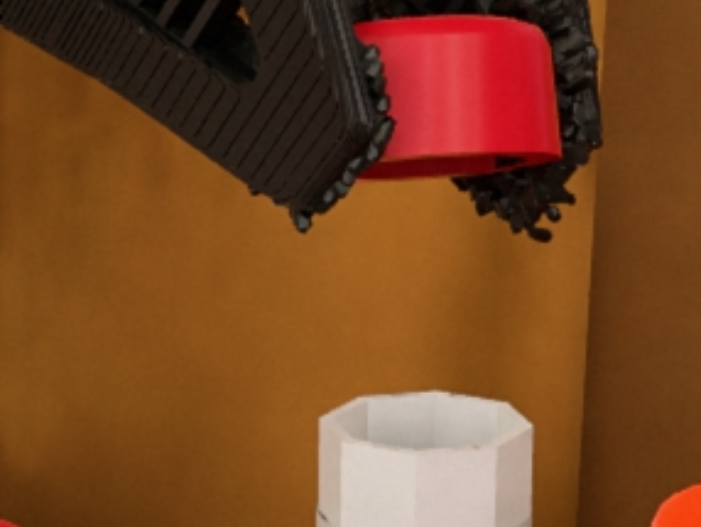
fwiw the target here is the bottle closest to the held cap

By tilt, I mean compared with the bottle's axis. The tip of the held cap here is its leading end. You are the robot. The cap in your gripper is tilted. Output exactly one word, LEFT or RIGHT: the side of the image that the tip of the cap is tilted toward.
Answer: RIGHT
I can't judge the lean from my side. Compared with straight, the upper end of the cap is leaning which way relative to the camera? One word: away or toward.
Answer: away
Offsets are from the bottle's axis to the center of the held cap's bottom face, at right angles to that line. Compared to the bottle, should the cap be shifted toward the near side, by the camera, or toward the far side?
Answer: Toward the far side, 6.3 mm.
